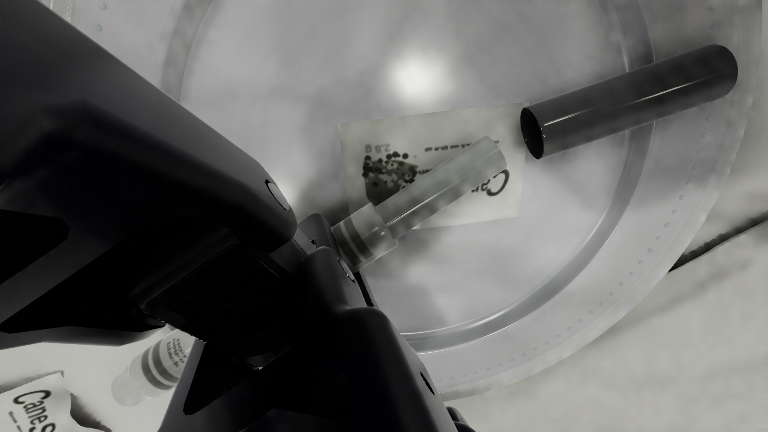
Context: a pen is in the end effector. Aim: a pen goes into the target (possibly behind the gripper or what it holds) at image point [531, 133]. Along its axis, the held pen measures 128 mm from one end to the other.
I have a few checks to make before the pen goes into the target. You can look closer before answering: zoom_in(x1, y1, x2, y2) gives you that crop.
zoom_in(370, 70, 600, 300)
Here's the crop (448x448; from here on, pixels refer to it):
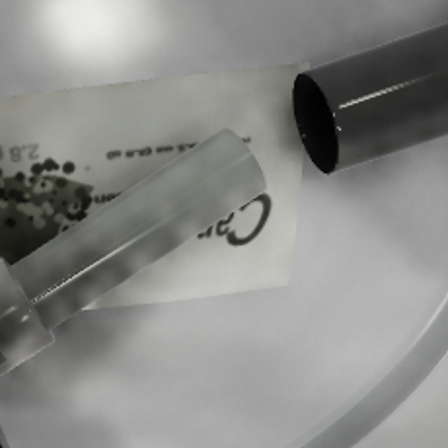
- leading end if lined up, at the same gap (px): x=242, y=148
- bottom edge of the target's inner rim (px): x=329, y=173
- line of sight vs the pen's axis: 74°
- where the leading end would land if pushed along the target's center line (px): x=313, y=136
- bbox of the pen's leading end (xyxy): [220, 127, 266, 192]
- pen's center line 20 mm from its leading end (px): x=123, y=237
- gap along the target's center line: 10 mm
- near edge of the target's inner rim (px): x=333, y=117
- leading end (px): x=242, y=160
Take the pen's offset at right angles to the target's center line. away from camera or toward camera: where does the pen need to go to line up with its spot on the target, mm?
toward camera, 2 mm
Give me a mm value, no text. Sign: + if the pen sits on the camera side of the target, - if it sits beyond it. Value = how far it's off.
-2
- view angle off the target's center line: 71°
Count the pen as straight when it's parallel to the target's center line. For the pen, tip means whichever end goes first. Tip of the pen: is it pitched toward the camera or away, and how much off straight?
Away, 4°
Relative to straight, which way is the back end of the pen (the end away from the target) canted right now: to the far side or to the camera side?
Camera side
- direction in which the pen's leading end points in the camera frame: [0.84, -0.54, -0.07]
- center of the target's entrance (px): x=314, y=124
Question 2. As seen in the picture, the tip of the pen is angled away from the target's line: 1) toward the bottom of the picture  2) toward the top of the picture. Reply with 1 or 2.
2
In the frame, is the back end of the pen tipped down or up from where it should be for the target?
down
